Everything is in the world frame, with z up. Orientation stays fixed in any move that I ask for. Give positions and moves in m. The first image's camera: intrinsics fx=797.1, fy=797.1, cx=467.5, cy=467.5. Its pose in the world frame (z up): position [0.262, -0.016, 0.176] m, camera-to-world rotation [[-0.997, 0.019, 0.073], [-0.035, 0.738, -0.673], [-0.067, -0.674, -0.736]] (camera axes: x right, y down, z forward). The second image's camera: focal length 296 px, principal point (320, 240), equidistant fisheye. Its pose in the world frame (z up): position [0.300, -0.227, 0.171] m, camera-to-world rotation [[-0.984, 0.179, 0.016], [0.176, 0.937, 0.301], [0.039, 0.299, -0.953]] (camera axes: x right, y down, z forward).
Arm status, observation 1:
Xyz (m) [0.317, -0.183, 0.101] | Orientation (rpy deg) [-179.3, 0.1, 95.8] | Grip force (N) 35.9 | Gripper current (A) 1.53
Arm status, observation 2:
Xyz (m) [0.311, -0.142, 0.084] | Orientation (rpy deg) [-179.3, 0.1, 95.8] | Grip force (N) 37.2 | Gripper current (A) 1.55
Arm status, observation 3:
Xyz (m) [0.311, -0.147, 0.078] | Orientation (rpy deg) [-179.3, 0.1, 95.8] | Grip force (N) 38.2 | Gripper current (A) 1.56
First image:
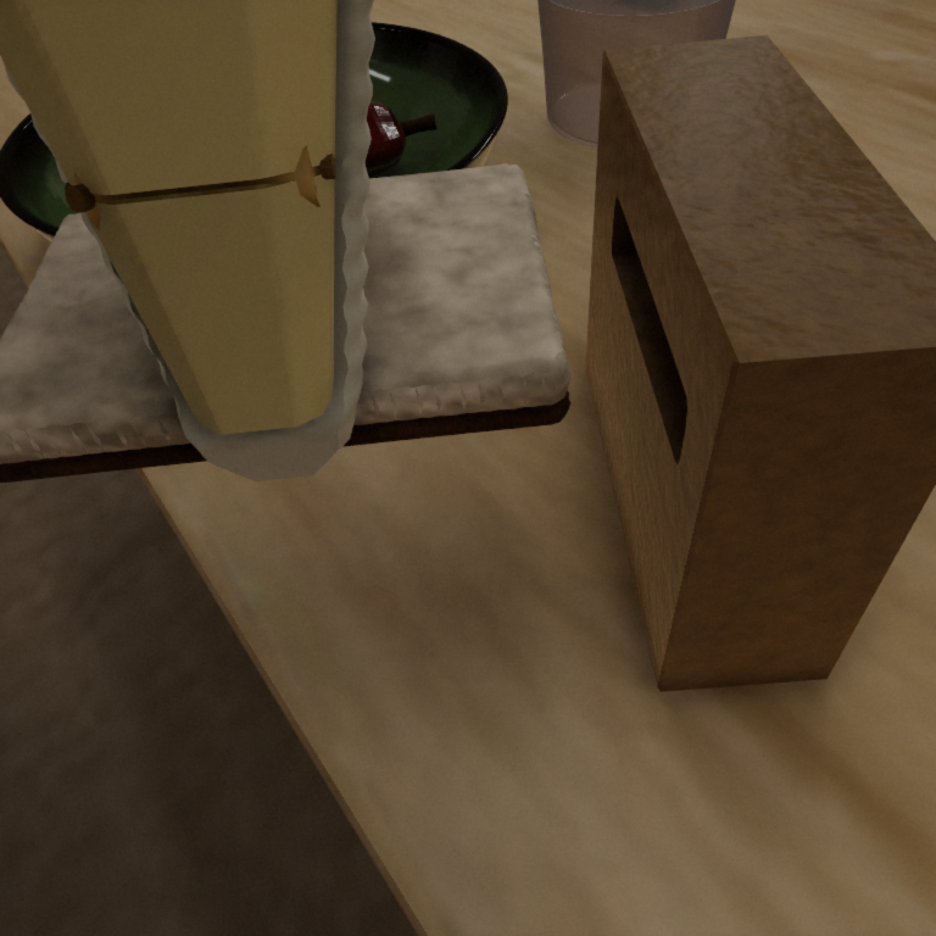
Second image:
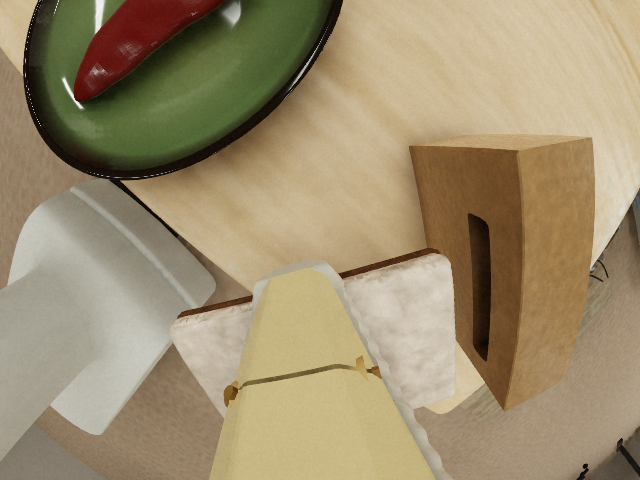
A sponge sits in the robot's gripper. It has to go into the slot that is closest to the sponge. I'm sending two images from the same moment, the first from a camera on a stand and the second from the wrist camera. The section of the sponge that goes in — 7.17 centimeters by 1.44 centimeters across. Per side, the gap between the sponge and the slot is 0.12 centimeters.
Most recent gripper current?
1.56 A
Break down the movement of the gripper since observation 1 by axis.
[-0.006, 0.036, -0.023]
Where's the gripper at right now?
[0.311, -0.147, 0.078]
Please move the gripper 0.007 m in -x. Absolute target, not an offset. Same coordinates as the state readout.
[0.304, -0.147, 0.078]
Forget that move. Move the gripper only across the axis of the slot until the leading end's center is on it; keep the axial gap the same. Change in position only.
[0.000, -0.002, -0.013]
